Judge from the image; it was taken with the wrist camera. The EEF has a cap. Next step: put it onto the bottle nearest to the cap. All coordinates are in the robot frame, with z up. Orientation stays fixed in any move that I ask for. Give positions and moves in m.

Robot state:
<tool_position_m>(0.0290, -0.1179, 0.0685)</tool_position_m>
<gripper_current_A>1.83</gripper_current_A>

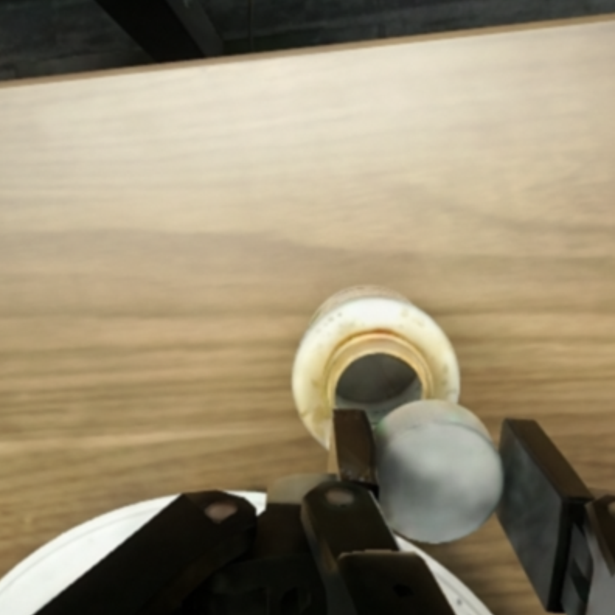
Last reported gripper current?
1.83 A
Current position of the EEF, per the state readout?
(0.0290, -0.1179, 0.0685)
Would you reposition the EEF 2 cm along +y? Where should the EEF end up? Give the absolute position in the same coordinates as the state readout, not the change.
(0.0290, -0.0979, 0.0685)
